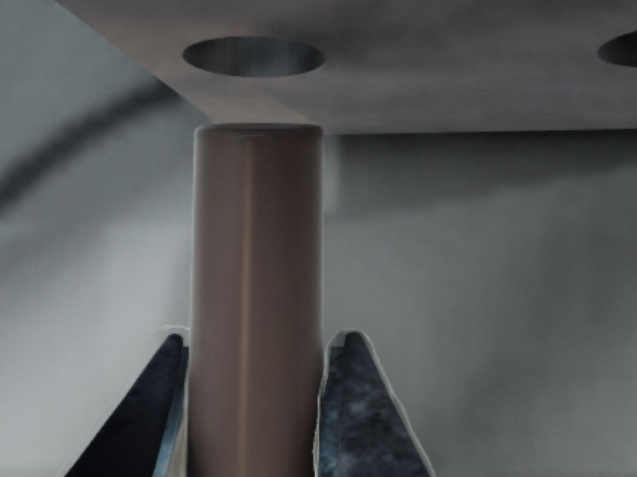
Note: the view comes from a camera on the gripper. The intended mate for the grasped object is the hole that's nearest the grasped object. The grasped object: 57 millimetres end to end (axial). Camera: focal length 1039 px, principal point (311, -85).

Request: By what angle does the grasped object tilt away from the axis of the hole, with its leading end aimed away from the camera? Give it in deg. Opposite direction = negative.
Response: -11
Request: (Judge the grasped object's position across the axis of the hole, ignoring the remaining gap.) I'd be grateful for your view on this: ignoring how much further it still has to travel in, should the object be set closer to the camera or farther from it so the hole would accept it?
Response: farther
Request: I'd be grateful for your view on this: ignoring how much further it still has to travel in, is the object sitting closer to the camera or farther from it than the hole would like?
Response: closer
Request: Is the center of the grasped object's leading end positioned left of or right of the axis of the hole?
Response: right
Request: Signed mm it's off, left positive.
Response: -0.6 mm
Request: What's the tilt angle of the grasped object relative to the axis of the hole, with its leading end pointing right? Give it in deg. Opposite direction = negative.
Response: 0
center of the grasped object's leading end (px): (259, 125)
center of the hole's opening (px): (254, 58)
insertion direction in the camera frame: [0.00, -0.94, 0.35]
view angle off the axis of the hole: 78°
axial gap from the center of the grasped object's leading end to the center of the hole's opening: 0.0068 m
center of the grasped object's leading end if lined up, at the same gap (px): (253, 129)
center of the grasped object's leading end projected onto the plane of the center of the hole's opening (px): (261, 53)
